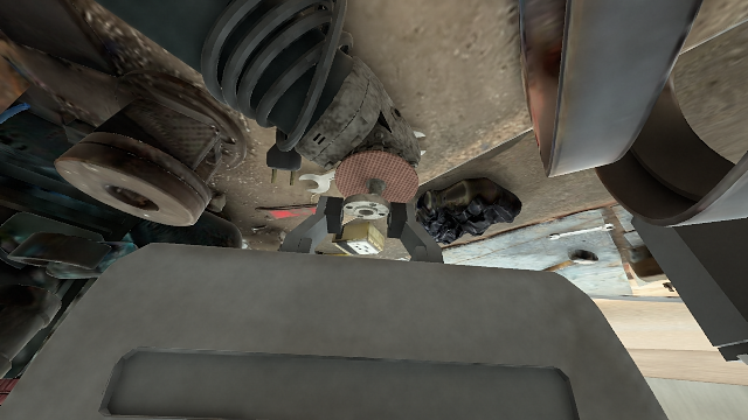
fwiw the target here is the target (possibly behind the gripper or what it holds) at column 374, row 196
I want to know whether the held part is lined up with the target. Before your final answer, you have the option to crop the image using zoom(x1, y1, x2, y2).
zoom(300, 140, 420, 260)
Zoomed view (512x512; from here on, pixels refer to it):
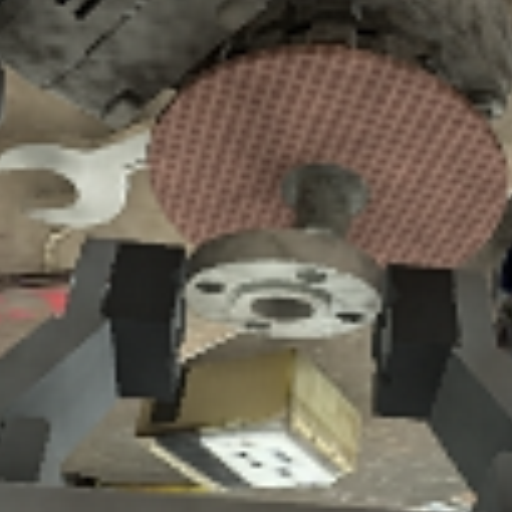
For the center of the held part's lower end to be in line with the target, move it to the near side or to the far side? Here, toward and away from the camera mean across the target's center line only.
far side
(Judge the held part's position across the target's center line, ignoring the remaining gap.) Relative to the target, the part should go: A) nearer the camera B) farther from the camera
B
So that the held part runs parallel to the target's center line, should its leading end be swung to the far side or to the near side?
far side
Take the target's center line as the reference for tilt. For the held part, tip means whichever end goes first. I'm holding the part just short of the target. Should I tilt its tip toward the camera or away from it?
Away from the camera.
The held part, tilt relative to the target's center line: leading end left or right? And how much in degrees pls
3 degrees left
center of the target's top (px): (319, 240)
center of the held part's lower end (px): (285, 273)
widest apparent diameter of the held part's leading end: 196 px
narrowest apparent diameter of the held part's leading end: 80 px
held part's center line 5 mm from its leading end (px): (282, 303)
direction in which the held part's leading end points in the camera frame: [0.06, -0.92, 0.39]
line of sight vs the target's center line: 52 degrees
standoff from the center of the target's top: 14.8 mm
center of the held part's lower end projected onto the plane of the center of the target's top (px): (295, 200)
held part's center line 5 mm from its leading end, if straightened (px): (281, 299)
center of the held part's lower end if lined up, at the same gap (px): (310, 311)
